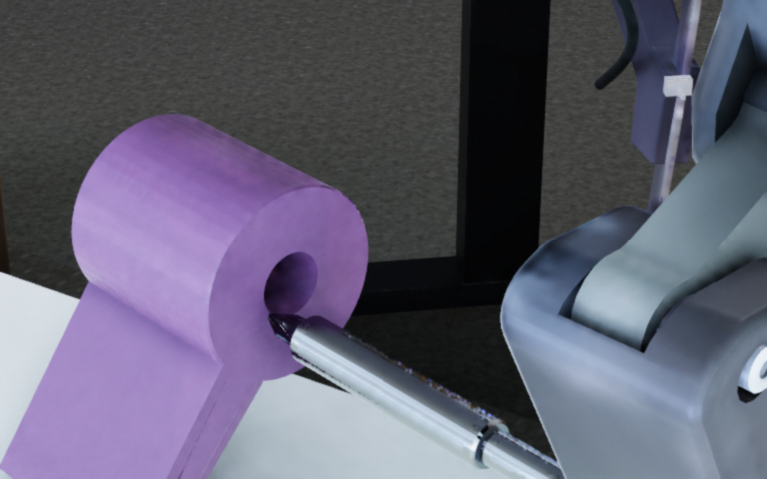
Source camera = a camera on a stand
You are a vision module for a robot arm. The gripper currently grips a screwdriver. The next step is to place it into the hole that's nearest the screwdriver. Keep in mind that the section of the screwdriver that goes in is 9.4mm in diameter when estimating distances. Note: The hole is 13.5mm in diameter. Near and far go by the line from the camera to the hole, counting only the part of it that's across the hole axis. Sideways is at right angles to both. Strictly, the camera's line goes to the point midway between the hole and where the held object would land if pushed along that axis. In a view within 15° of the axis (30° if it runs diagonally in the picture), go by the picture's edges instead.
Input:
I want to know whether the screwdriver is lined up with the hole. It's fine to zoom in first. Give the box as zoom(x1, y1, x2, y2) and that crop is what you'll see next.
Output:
zoom(210, 210, 410, 410)
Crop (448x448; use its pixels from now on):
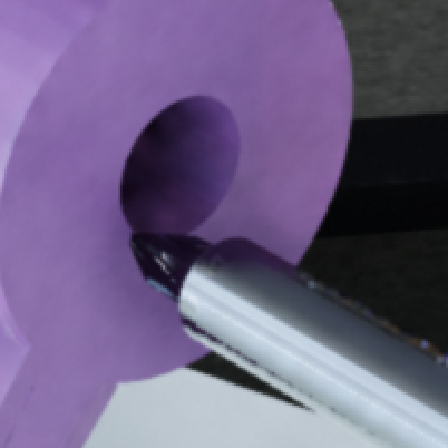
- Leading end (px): x=133, y=237
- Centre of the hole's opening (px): x=180, y=169
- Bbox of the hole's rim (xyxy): [120, 96, 240, 241]
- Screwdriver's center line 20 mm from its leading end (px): x=289, y=328
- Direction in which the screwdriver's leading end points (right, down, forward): [-0.68, -0.35, 0.64]
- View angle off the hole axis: 48°
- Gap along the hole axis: 1 mm
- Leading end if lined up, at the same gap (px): x=186, y=172
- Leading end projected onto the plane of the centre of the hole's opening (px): x=127, y=233
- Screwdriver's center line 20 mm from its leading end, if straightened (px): x=289, y=329

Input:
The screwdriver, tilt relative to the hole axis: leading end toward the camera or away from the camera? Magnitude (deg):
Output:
0°

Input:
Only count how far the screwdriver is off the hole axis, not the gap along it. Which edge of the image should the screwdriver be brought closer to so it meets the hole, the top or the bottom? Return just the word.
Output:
top

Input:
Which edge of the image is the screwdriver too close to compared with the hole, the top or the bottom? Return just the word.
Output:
bottom

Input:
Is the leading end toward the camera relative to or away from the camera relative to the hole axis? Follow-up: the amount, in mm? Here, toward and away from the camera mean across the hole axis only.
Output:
Toward, 2 mm

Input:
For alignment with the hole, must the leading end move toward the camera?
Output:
No
